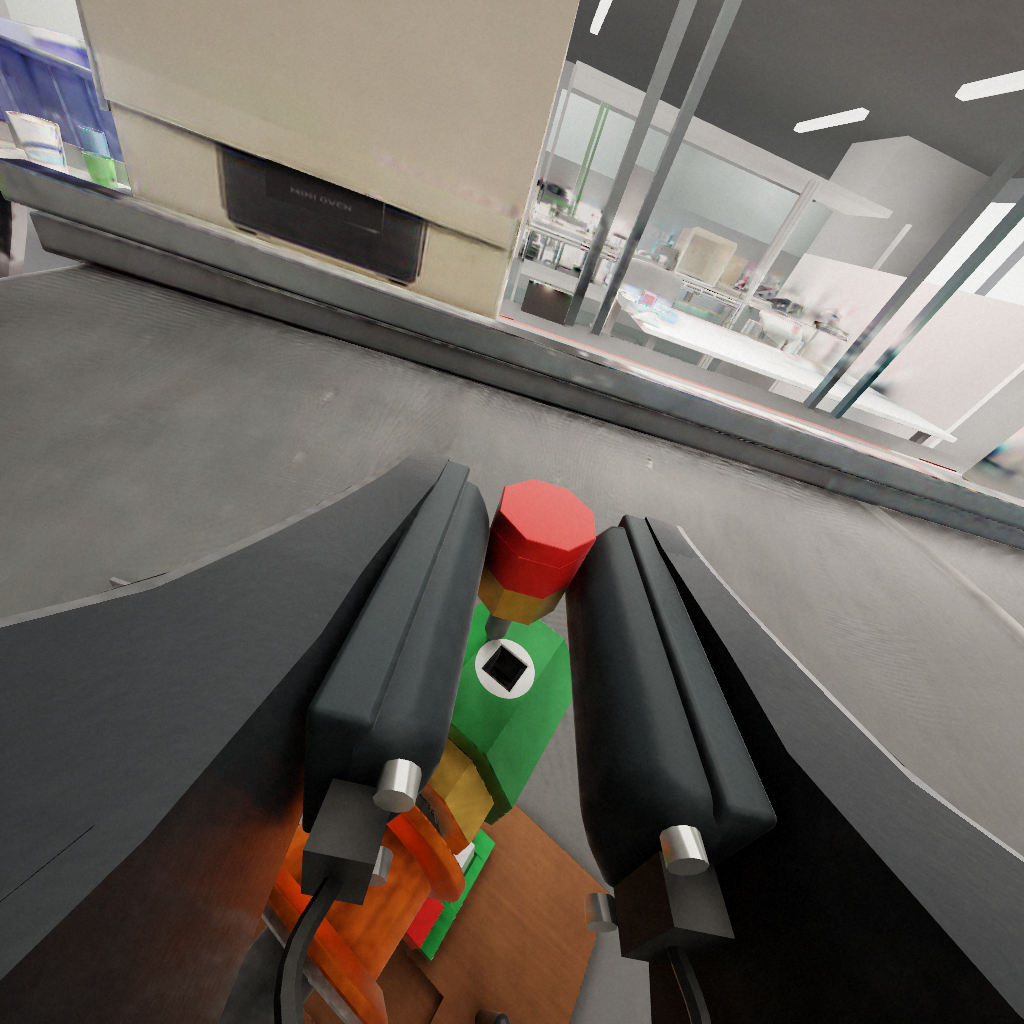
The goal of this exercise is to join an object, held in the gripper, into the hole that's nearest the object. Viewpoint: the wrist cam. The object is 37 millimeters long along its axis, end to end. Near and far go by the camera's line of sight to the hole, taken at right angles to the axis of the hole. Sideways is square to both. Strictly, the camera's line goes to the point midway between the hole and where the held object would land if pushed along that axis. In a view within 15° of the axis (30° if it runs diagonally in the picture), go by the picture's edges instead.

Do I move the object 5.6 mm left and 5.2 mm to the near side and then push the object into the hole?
Not yet. That move goes the wrong way. Shift the object 5.6 mm right and 5.2 mm to the near side. Then push it straight in.
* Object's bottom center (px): [493, 633]
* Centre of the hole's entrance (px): [505, 667]
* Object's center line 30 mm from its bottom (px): [535, 540]
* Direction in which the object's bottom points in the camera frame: [-0.27, 0.73, 0.63]
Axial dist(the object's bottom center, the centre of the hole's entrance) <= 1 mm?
Yes
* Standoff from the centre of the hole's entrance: 0.6 mm
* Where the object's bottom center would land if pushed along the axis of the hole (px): [492, 635]
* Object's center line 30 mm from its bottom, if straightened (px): [539, 540]
